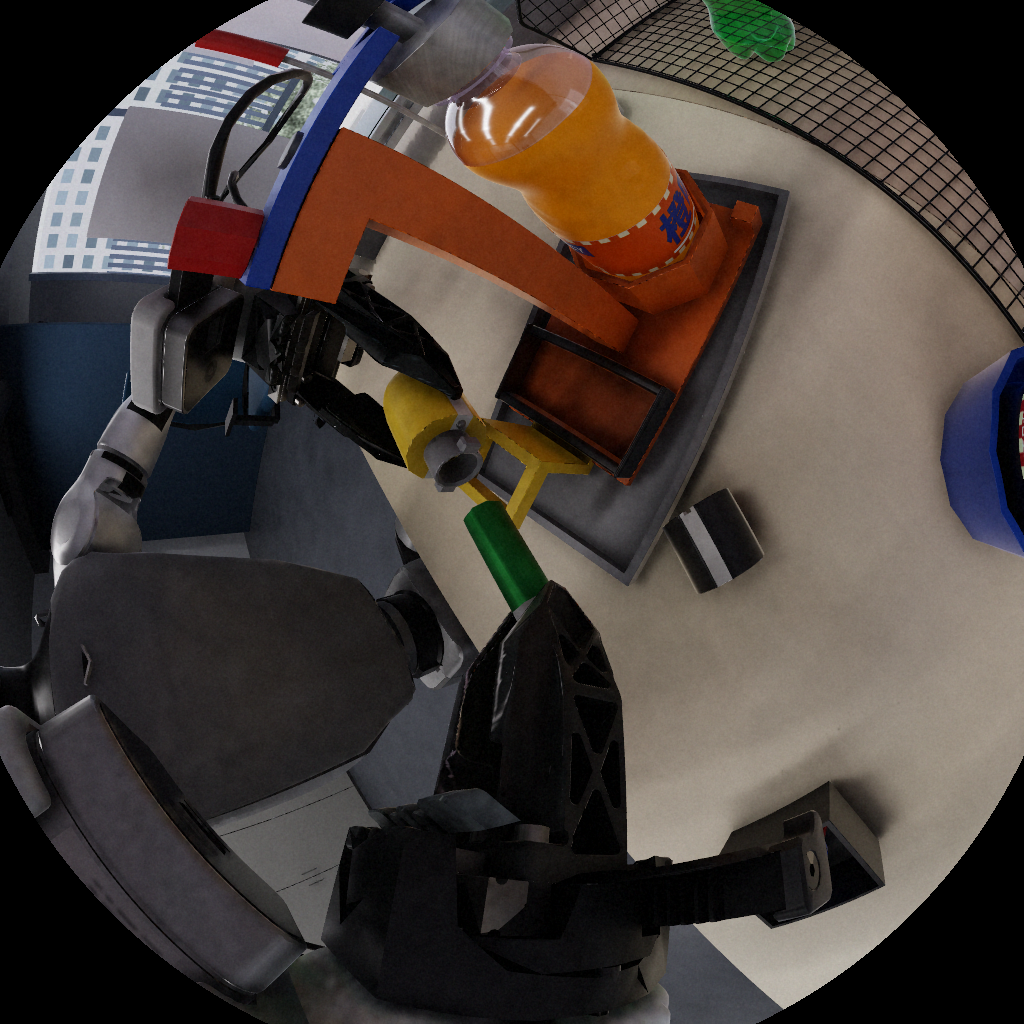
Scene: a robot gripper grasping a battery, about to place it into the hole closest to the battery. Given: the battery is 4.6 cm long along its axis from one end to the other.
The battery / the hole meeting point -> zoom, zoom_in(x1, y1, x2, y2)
zoom_in(370, 380, 620, 630)
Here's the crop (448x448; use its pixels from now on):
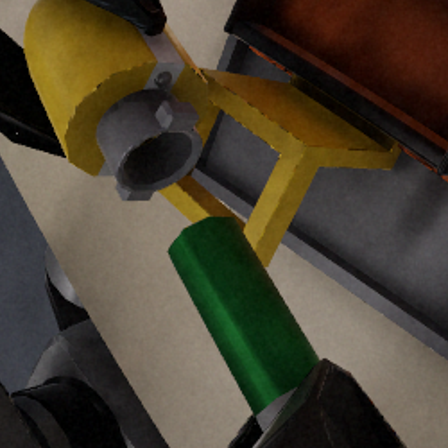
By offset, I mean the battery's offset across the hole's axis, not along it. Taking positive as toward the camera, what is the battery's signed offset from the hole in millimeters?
+3.1 mm
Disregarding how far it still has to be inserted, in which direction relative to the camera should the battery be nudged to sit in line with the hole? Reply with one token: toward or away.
away
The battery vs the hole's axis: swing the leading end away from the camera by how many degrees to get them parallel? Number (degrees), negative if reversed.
0
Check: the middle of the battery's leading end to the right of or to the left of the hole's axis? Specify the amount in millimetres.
0.3 mm left
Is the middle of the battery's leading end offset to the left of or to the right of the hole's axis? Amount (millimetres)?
0.3 mm left
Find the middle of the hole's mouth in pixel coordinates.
(160, 162)
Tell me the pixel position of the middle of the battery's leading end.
(201, 238)
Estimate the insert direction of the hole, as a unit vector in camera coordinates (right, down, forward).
[-0.47, -0.76, 0.44]
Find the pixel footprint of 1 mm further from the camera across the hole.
2.8
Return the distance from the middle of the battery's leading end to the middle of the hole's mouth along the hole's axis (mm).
22.3
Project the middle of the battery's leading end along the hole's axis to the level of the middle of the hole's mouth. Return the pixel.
(154, 155)
